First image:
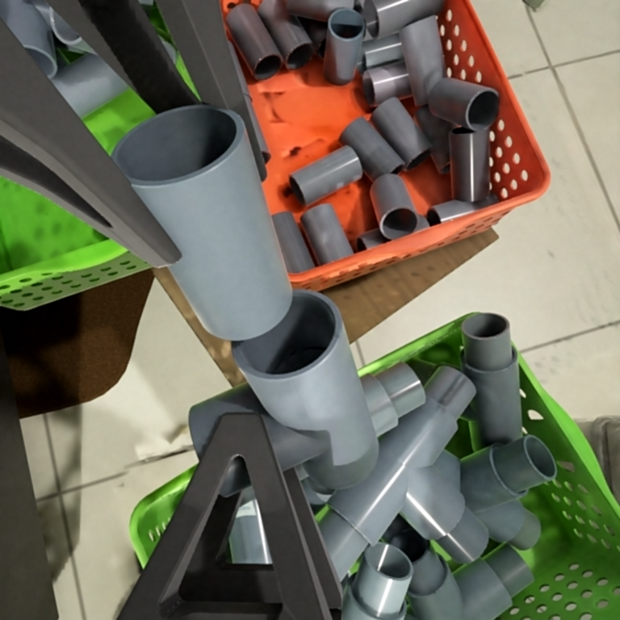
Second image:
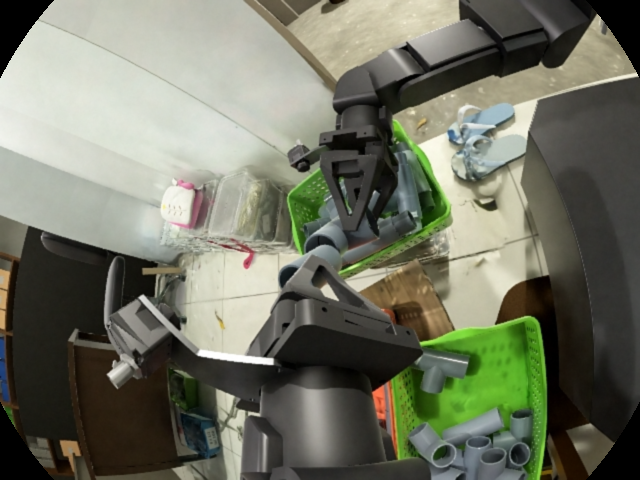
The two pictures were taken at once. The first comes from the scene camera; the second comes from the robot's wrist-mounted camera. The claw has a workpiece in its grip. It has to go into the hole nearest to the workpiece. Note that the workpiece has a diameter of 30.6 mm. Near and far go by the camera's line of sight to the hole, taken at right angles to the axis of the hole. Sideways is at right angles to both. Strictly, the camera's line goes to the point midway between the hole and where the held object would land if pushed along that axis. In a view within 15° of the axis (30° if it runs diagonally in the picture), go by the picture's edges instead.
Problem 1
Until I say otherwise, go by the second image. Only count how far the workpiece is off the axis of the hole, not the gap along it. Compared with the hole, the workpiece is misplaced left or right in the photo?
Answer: Right
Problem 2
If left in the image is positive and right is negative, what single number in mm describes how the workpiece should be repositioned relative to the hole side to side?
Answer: +10 mm
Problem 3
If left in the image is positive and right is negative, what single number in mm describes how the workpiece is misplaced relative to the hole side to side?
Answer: -10 mm
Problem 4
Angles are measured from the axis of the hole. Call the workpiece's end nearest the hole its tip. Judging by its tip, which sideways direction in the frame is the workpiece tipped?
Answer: Right
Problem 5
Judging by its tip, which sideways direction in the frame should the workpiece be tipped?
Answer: Left
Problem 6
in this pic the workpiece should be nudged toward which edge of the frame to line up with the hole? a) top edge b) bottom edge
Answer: a
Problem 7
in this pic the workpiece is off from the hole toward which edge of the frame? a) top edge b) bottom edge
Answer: b
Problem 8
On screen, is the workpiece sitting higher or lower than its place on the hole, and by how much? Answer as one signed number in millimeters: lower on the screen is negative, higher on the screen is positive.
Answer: -3 mm
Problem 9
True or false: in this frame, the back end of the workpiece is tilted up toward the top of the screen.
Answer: True
